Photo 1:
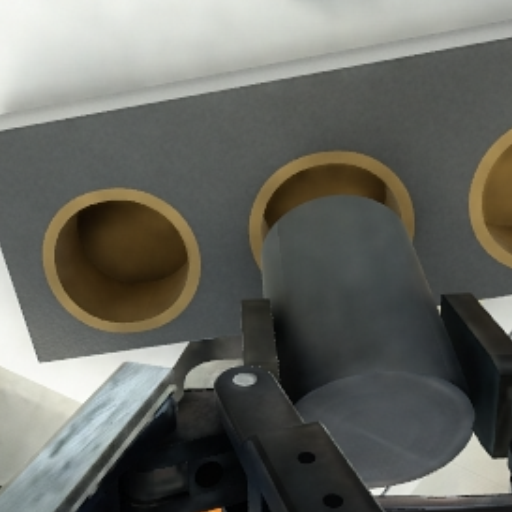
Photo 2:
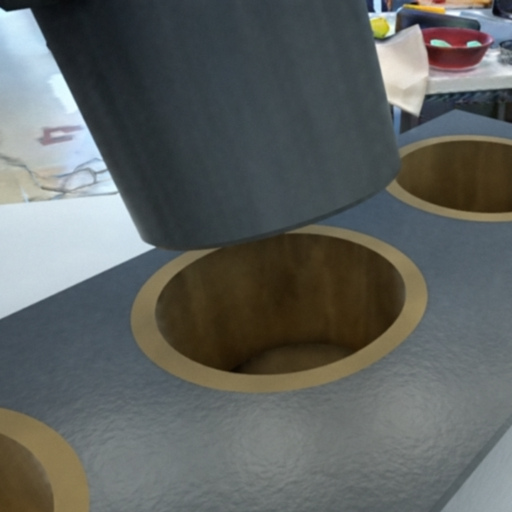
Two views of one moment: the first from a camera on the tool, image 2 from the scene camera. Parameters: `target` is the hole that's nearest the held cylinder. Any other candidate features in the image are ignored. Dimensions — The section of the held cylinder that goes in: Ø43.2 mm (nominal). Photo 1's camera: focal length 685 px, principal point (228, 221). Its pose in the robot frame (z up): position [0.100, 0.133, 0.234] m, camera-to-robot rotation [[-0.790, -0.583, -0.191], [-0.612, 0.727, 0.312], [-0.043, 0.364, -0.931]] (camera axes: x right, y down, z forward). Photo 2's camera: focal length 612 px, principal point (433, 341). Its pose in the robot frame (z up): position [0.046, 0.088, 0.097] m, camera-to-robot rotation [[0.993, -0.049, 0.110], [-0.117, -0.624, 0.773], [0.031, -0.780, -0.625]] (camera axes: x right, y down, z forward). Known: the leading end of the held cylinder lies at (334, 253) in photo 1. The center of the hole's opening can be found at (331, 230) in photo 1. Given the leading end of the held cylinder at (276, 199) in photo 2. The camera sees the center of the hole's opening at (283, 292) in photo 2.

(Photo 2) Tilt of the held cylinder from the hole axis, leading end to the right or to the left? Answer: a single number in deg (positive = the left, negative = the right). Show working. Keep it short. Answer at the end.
Leading end at (276, 199)
20 mm back along its center line: (231, 68)
If it were straight, that would be at (257, 69)
The difference has a component of 26.8 px to the left
At about 7.11 px/mm, that's 26.8 / 7.11 = 3.8 mm
Its back end leans asin(3.8 / 20) = 11° that way, so its leading end points to the right
Final answer: -11
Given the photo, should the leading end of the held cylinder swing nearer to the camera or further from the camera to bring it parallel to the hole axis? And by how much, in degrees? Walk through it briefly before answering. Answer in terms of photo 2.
If it were straight, the held cylinder would be seen about 65° from end-on
It's seen about 77° from end-on
Its back end leans 77 - 65 = 12° further from the camera, so its leading end points nearer to the camera
Final answer: 12° further
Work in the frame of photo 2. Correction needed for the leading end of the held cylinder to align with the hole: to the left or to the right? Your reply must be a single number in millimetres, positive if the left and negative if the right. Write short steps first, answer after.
Leading end at (276, 199), hole at (283, 292)
Gap along the axis ≈ 18.3 mm
Pushed straight in, it lands at (289, 292)
Its miss has a component of 5.4 px to the right
Scale that way ≈ 5.63 px/mm
Offset = 5.4 / 5.63 = 1.0 mm
Final answer: 1.0
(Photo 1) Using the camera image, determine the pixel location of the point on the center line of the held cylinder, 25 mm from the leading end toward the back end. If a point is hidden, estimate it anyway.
(348, 315)
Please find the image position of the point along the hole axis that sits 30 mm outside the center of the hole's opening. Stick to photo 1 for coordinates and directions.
(341, 272)
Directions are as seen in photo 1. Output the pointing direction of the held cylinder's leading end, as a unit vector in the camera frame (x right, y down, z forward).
[-0.02, -0.61, 0.80]
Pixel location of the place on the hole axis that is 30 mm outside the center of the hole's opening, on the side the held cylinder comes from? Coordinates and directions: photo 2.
(259, 128)
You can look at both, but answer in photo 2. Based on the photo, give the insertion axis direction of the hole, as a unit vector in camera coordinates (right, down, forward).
[-0.03, 0.78, 0.62]
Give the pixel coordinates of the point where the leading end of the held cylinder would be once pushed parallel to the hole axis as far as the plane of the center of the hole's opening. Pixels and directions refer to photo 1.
(328, 229)
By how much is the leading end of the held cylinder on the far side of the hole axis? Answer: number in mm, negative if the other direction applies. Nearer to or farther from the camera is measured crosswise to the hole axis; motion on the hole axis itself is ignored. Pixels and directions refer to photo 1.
-0.6
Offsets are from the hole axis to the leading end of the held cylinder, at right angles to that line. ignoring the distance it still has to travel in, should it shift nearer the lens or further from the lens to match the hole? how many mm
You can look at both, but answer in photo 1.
further from the lens, 0.6 mm
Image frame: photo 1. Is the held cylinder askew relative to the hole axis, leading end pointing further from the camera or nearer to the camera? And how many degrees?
16° nearer
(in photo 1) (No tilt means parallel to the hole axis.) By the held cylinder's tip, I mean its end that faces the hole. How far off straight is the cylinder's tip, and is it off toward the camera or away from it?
16°, toward the camera
